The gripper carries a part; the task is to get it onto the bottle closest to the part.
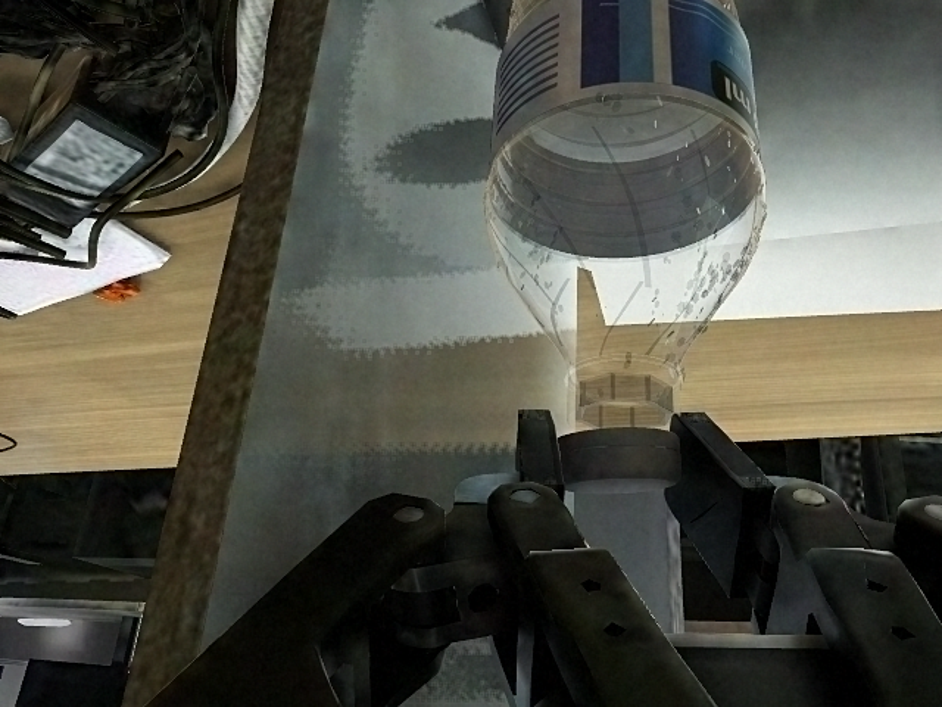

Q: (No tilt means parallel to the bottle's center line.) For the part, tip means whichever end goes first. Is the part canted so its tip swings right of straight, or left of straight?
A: Left
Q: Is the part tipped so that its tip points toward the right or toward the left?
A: Its tip points toward the left.
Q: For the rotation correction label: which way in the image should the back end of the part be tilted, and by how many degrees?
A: Left, 3°
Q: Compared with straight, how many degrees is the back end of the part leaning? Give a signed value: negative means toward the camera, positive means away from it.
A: +7°
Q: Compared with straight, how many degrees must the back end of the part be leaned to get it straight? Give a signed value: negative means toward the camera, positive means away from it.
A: -7°
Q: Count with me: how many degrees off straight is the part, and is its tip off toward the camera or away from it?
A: 7 degrees, toward the camera.
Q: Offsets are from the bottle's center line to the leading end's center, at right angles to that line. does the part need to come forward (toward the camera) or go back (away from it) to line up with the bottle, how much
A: back, 2.2 mm
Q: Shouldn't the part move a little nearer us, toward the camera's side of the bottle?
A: No
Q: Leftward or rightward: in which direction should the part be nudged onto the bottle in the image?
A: Rightward
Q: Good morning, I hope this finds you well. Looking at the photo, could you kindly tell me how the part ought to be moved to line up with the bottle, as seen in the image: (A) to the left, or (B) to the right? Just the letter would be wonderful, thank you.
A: B
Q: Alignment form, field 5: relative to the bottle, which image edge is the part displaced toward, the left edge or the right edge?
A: Left edge
